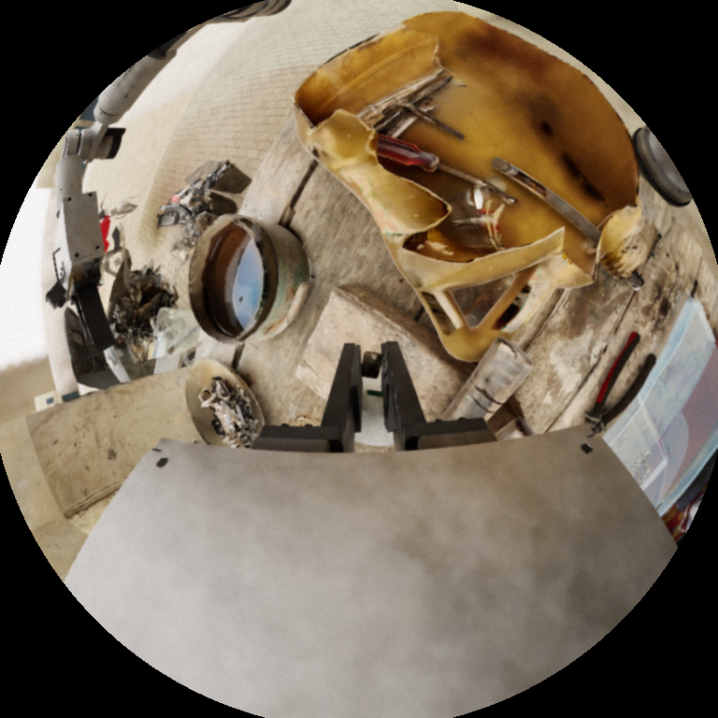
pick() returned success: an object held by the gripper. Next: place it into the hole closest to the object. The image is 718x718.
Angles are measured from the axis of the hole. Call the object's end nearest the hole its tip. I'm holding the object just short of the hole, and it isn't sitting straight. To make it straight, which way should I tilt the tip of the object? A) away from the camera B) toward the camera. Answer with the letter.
B

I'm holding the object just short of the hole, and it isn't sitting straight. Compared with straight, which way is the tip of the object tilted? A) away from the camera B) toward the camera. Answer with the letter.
A

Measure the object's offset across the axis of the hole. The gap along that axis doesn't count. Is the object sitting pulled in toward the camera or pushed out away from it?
Pulled in toward the camera, 2.5 mm.

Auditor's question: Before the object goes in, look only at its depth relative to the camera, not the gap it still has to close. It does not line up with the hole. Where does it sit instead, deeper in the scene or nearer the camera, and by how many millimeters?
Nearer the camera, 2.5 mm

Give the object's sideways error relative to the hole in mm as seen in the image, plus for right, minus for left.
-7.3 mm

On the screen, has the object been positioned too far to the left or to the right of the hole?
It has been positioned too far to the left.
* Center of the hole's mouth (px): (377, 393)
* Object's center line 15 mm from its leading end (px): (373, 354)
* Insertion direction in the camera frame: [-0.16, 0.94, 0.30]
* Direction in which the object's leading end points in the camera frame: [-0.16, 0.87, 0.47]
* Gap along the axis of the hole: 11.1 mm
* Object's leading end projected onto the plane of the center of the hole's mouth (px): (365, 392)
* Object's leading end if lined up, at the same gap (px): (380, 377)
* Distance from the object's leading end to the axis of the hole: 7.7 mm
